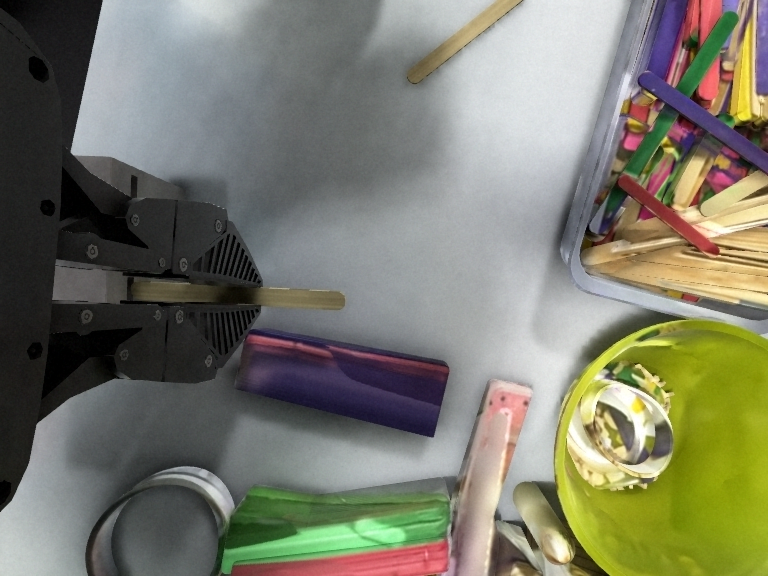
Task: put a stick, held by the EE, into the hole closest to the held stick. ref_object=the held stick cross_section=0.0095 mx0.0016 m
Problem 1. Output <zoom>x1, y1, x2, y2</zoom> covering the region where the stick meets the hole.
<zoom>110, 220, 210, 320</zoom>
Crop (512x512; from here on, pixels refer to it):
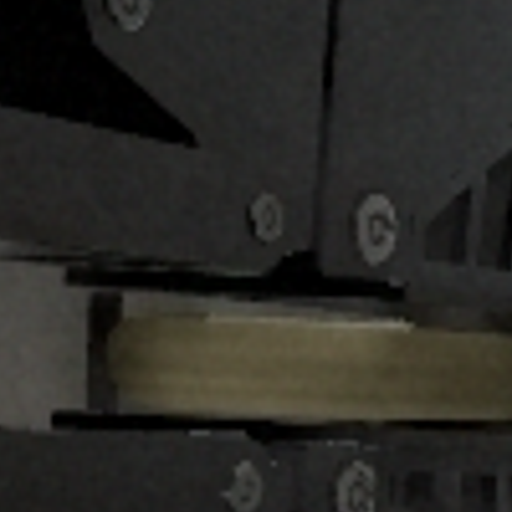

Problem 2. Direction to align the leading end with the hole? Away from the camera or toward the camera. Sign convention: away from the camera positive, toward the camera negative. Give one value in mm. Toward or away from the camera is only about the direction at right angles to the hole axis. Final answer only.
0.1

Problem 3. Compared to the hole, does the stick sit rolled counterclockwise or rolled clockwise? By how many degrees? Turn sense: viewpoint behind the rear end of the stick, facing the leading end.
16° counterclockwise
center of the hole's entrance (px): [103, 359]
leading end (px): [112, 358]
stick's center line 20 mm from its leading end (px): [305, 368]
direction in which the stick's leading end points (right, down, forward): [-1.00, -0.05, 0.07]
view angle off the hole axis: 57°
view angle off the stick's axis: 54°
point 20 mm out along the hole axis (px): [301, 368]
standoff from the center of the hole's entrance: 1.0 mm
